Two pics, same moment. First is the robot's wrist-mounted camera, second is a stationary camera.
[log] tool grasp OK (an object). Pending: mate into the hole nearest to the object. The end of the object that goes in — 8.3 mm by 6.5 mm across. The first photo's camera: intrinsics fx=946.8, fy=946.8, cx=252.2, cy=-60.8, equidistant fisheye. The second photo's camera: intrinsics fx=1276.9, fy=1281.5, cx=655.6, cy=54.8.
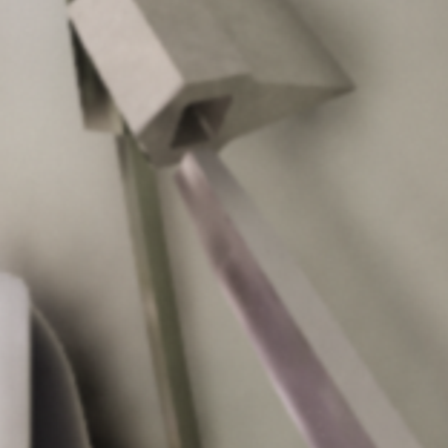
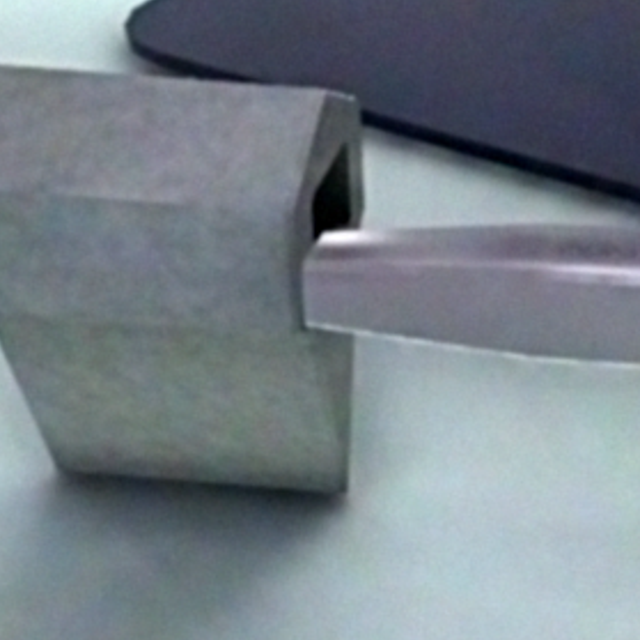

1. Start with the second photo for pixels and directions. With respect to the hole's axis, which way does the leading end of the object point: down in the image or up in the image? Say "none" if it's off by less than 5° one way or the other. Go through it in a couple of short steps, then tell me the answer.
Leading end at (314, 277)
10 mm back along its center line: (457, 285)
If it were straight, that would be at (457, 289)
The difference has a component of 3.7 px up in the image
At about 14.8 px/mm, that's 3.7 / 14.8 = 0.2 mm
Its back end leans asin(0.2 / 10) = 1° that way, so its leading end points down in the image
Answer: none
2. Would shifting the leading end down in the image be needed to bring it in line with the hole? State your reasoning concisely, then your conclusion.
Leading end at (314, 277), hole at (332, 209)
Gap along the axis ≈ 0.9 mm
Pushed straight in, it lands at (300, 276)
Its miss has a component of 69.0 px down in the image
Scale that way ≈ 14.15 px/mm
Offset = 69.0 / 14.15 = 4.9 mm
Answer: No
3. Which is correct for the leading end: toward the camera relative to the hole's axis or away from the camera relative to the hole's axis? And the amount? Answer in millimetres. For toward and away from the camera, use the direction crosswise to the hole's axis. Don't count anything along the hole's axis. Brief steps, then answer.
The second photo: leading end at (314, 277), hole at (332, 209)
The first photo: leading end at (193, 164), hole at (201, 122)
Let g be the gap along the axis, d the offset away from the second photo's camera, and s the offset downward in the second photo
s ≈ 4.9 mm
In the second photo it looks -0.7 mm out along the axis: 0.97 g + 0.26 d - 0.01 s = -0.7
In the first photo it looks -4.0 mm across the axis (right is positive): 0.93 d + 0.36 s = -4.0
Solving: g = 1.0 mm, d = -6.2 mm
Answer: Toward, 6.2 mm
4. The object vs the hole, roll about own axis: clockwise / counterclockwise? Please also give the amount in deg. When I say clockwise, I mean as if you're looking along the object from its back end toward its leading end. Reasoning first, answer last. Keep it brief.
Across its leading end, its midline runs from (313, 244) to (315, 310)
Matched to the hole, that would run from (311, 247) to (317, 307)
So it's rolled about 9° clockwise
Answer: Clockwise, 9°
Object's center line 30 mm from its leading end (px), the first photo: (298, 341)
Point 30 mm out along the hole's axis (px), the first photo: (317, 302)
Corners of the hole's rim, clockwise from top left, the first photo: (185, 103), (234, 94), (215, 139), (168, 149)
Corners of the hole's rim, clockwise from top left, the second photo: (347, 136), (351, 220), (316, 287), (311, 198)
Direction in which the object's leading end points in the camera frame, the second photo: [-1.00, -0.05, 0.03]
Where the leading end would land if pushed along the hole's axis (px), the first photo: (190, 159)
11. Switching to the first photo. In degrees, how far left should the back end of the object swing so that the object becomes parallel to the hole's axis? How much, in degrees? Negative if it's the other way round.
-1
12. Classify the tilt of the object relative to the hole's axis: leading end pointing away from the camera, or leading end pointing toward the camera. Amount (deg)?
Away, 1°
